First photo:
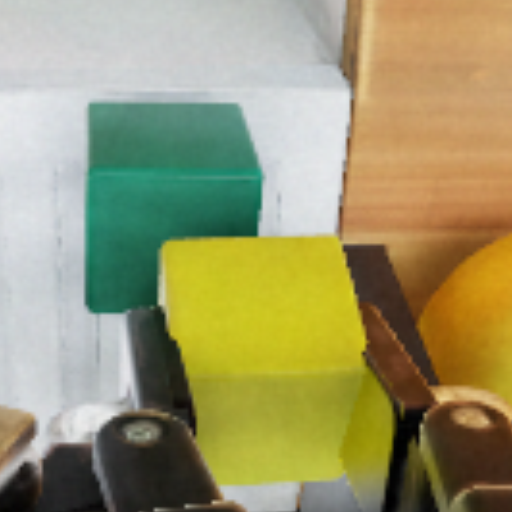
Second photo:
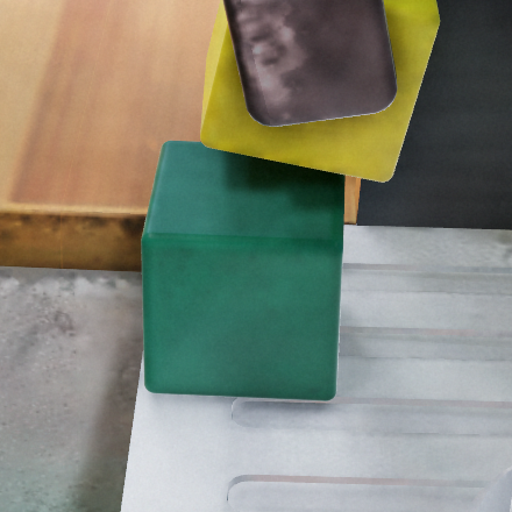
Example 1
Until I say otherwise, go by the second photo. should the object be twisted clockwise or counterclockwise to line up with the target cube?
clockwise
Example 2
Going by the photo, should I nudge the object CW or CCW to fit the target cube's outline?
Nudge it 2° CW.
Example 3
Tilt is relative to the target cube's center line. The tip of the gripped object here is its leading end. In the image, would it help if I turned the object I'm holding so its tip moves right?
Yes
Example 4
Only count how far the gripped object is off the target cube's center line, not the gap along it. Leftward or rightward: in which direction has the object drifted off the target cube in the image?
Rightward
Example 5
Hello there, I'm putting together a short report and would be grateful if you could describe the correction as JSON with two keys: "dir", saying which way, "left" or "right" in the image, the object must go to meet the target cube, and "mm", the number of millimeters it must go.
{"dir": "left", "mm": 6.5}
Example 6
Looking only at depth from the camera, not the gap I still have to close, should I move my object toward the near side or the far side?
Toward the near side.
